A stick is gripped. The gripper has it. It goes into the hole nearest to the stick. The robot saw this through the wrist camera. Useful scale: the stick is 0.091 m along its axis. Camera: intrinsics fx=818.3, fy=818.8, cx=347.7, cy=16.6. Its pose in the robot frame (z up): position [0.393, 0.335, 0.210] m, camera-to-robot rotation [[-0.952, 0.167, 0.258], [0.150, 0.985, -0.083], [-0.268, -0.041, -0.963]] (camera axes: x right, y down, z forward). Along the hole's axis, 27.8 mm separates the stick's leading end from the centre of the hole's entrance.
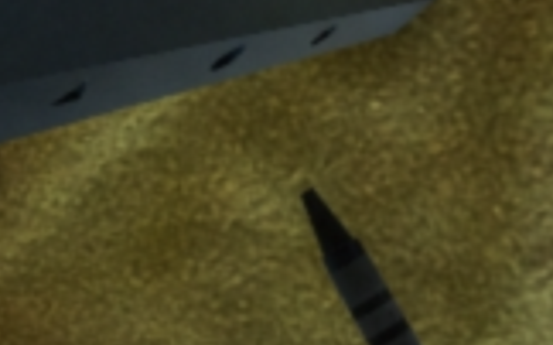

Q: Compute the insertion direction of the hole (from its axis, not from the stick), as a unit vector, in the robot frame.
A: [0.47, -0.88, 0.00]
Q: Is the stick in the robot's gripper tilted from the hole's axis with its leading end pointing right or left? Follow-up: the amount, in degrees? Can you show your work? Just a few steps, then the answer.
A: Leading end at (305, 189)
20 mm back along its center line: (362, 290)
If it were straight, that would be at (370, 284)
The difference has a component of 9.6 px left
At about 5.81 px/mm, that's 9.6 / 5.81 = 1.7 mm
Its back end leans asin(1.7 / 20) = 5° that way, so its leading end points right
Answer: right, 5°
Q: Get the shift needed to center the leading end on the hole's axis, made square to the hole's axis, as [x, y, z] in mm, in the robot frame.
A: [-2.0, -1.1, 0.7]
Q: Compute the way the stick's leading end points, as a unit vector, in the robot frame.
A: [0.42, -0.90, -0.08]
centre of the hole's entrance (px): (227, 58)
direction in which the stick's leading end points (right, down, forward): [-0.51, -0.82, 0.26]
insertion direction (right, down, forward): [-0.58, -0.79, 0.20]
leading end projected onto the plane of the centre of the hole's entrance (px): (220, 66)
